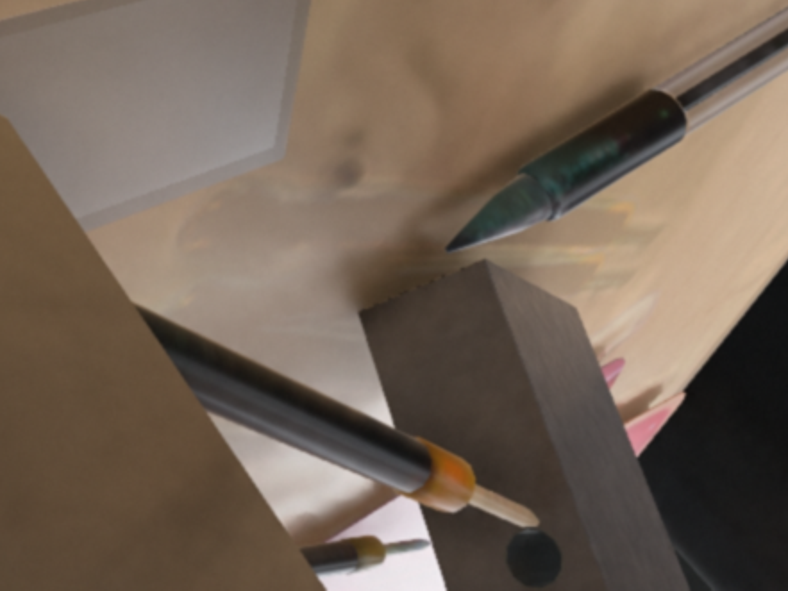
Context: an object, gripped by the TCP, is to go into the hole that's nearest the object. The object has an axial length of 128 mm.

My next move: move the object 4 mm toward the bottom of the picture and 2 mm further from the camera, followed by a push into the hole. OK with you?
Not yet. Tilt the object's rear end 13° toward the bottom of the picture and 7° nearer to the camera, pivoting on its leading end. Then make that move, and slide it straight in.
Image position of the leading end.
x=535, y=522
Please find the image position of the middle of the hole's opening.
x=533, y=558
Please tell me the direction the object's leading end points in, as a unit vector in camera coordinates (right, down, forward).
[0.62, 0.41, 0.67]
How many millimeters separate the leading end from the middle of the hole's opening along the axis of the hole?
2 mm
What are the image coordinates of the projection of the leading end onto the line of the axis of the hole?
x=529, y=559
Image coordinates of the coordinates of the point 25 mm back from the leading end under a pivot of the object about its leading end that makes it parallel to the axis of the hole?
x=466, y=526
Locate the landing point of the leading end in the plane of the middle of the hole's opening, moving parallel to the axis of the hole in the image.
x=540, y=522
